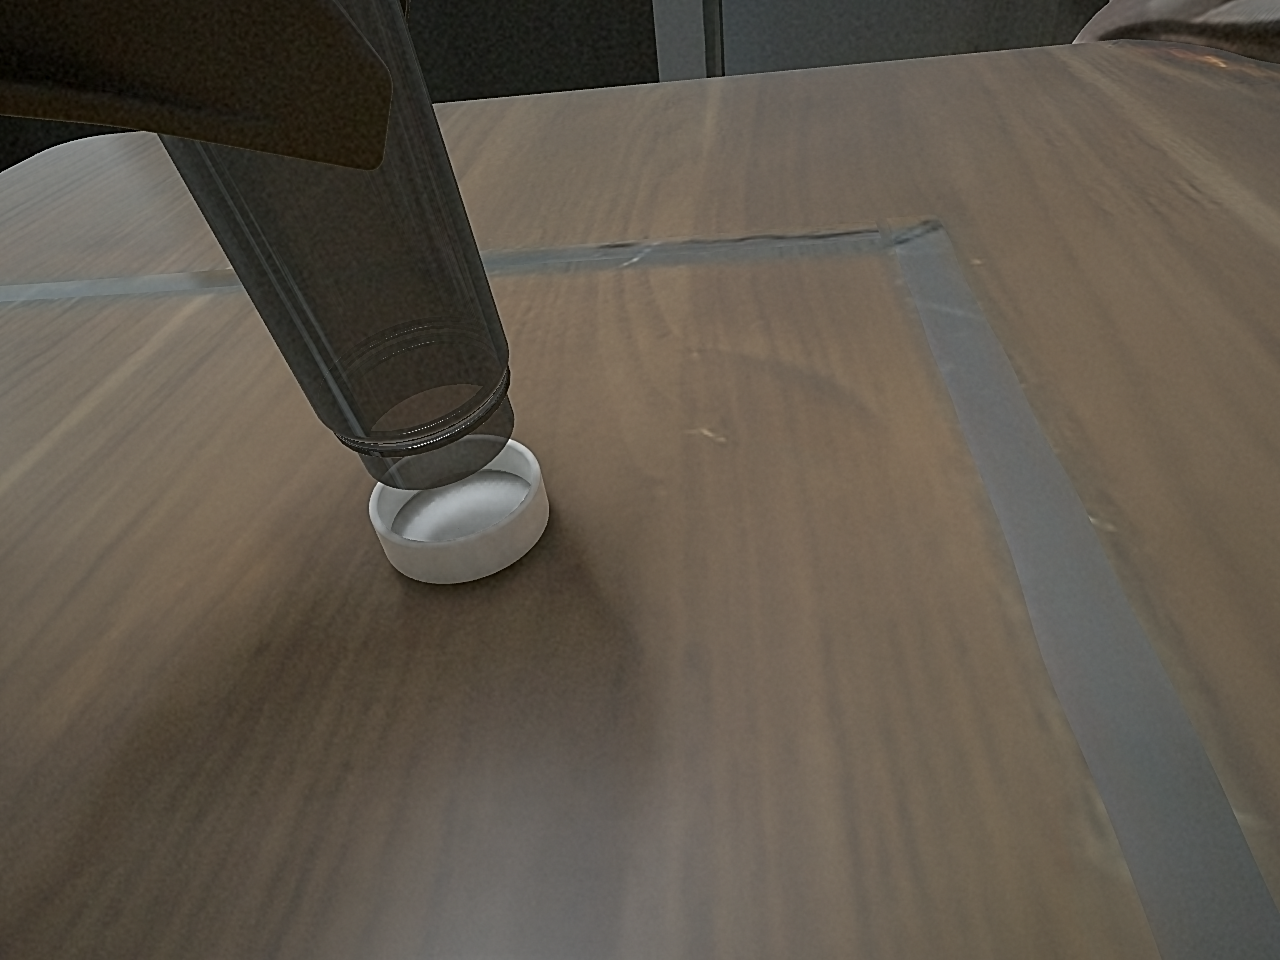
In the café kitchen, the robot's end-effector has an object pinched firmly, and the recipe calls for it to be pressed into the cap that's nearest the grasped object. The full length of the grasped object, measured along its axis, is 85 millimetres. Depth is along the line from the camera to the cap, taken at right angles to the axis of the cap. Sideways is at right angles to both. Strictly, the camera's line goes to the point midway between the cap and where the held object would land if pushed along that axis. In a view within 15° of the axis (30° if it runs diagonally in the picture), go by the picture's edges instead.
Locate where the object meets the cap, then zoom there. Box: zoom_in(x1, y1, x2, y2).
zoom_in(50, 0, 750, 700)
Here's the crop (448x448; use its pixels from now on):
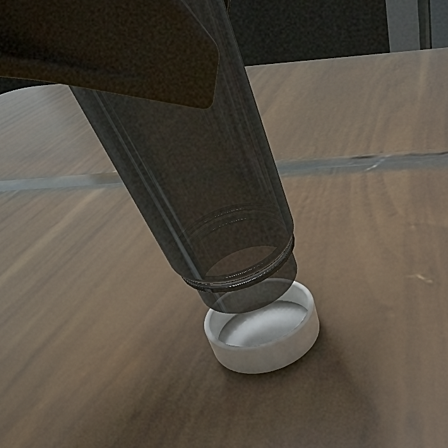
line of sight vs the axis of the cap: 53°

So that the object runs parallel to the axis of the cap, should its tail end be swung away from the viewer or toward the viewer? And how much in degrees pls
5° away
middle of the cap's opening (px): (259, 310)
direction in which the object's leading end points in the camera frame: [0.14, 0.69, 0.71]

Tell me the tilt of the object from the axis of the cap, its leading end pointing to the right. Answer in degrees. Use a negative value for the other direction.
+4

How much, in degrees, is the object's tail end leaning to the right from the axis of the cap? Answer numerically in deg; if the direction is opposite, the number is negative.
-4
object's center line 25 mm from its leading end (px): (219, 210)
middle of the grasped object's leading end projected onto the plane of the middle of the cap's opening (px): (259, 310)
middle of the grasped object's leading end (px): (248, 277)
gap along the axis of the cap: 13.2 mm
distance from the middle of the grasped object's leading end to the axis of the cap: 0.3 mm
